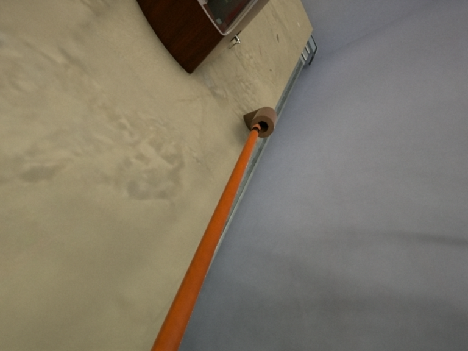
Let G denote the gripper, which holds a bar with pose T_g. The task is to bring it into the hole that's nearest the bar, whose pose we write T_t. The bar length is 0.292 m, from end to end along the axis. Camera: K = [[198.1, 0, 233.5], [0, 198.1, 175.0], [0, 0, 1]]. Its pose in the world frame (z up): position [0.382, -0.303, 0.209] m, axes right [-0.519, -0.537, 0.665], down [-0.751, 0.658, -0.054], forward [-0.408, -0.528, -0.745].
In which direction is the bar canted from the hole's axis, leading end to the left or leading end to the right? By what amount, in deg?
1° left
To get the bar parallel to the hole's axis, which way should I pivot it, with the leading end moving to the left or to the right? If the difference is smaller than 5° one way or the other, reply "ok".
ok
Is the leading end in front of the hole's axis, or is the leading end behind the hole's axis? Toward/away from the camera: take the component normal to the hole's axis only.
In front
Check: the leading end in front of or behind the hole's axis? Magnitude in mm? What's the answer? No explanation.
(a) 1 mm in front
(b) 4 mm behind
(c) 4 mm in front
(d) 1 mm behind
c
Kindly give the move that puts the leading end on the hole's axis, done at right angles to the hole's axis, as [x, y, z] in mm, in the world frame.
[-6.8, -0.1, 1.0]
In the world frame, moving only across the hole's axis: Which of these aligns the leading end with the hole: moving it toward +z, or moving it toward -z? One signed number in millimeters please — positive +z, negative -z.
1
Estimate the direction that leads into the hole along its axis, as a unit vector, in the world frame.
[-0.04, -0.92, -0.38]
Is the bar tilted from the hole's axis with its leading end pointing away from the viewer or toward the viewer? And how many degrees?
1° toward
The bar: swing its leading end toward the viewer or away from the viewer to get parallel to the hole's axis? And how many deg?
1° away
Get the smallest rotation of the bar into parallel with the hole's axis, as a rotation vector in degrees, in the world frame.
[0, 1, -1]
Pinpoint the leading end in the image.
(257, 125)
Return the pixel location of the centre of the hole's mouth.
(262, 127)
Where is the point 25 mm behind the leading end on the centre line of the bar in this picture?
(254, 134)
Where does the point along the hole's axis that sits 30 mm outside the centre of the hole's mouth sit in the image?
(258, 136)
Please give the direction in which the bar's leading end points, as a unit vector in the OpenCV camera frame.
[0.25, -0.57, 0.78]
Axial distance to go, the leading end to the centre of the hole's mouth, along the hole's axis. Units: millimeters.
Can't tell exactly at this size: about 5 to 32 mm. A closer look would settle it.
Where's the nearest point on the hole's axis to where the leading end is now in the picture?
(260, 130)
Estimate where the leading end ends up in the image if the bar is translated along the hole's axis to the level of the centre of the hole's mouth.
(259, 122)
